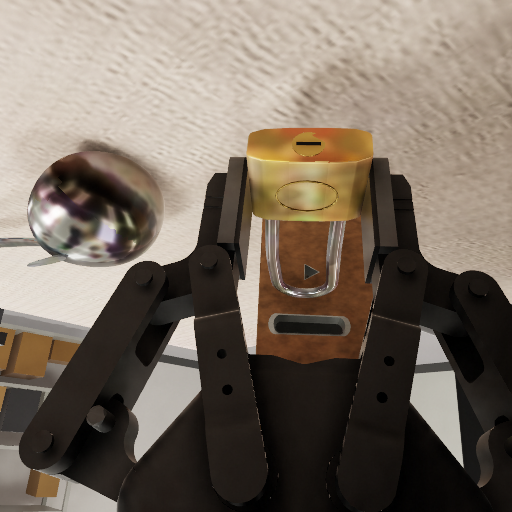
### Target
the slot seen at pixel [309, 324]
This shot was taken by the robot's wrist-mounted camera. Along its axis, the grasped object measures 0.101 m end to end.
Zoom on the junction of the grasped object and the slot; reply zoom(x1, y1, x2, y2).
zoom(200, 150, 420, 370)
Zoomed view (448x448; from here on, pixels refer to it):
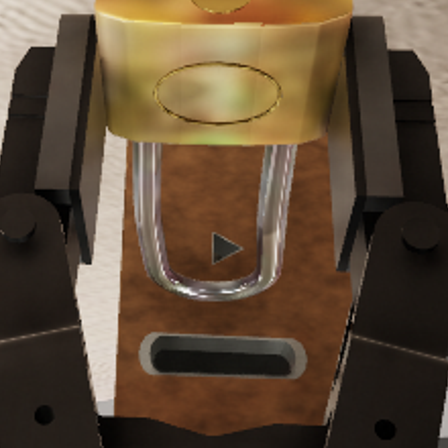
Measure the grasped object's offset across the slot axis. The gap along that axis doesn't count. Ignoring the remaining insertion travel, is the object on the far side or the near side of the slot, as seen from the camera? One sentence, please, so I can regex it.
It is on the far side.
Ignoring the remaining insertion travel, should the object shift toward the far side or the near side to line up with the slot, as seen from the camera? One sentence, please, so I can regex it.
It should shift toward the near side.
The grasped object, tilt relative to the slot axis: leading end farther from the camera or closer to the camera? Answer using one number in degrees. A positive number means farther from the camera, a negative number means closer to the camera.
-10
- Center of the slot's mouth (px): (222, 355)
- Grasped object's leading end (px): (212, 297)
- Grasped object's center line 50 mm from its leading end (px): (217, 177)
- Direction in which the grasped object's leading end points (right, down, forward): [0.07, 0.54, 0.84]
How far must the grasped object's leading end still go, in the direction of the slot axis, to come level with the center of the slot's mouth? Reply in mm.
Hard to tell from nearly end-on: roughly 0 to 15 mm. A look from the side would settle it.
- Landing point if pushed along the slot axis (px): (211, 312)
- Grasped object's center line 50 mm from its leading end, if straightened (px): (216, 217)
